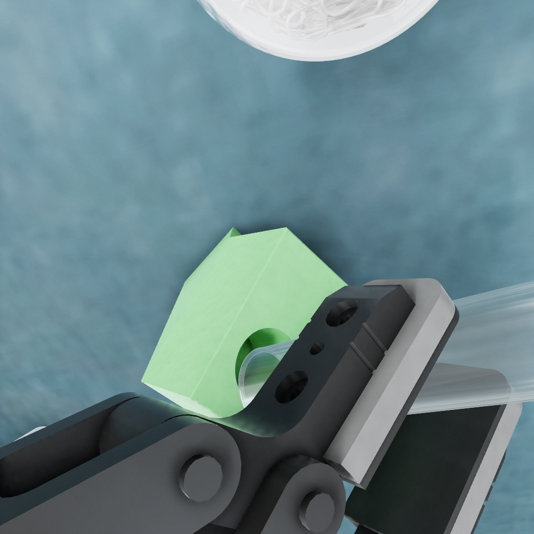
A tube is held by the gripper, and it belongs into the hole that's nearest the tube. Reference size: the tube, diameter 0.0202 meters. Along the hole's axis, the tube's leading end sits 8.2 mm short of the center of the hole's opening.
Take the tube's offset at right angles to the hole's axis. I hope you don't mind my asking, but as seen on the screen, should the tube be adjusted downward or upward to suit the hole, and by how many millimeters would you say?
Upward, 5.3 mm
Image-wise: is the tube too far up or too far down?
Too far down
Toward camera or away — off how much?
5.2 mm toward the camera.
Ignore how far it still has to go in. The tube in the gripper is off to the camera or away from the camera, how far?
To the camera, 5.2 mm.
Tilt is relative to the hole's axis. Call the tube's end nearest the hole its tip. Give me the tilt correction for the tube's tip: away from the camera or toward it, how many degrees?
Away from the camera, 9.3°
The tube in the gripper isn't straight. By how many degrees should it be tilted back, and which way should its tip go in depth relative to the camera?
9.3°, tip away from the camera
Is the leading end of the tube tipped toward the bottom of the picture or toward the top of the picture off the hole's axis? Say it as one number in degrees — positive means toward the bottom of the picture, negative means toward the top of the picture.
16.4
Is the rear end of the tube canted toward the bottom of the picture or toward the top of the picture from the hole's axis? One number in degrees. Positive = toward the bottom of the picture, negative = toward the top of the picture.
-16.4
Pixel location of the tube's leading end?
[266, 387]
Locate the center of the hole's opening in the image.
[268, 367]
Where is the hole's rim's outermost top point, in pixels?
[276, 328]
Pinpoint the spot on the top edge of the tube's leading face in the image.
[266, 348]
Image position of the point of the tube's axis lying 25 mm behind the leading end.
[348, 373]
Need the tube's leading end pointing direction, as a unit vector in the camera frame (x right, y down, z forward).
[-0.72, 0.27, 0.63]
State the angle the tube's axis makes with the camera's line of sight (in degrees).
47.3
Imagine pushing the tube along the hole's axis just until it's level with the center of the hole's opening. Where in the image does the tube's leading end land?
[248, 383]
